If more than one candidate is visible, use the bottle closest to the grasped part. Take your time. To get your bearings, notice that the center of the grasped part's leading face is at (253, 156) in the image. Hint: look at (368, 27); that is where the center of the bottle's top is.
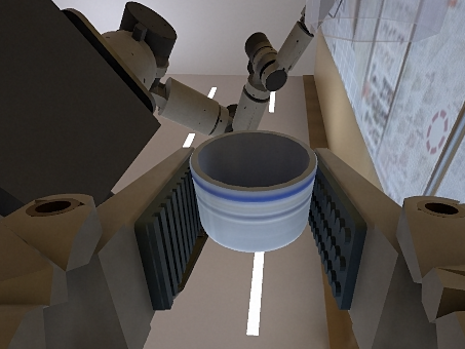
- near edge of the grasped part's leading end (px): (242, 192)
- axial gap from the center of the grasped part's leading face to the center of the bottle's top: 27 mm
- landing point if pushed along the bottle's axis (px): (250, 33)
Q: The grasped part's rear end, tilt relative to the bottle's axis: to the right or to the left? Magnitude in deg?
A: 1° left
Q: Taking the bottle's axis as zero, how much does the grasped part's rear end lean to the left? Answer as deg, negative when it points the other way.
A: 1
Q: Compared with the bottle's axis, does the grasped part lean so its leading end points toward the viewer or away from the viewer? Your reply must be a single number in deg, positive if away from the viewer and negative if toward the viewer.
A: 1
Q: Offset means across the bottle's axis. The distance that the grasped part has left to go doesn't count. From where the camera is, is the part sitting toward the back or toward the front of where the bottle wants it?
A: front
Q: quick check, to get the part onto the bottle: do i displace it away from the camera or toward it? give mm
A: away from the camera, 9 mm
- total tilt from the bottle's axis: 1°
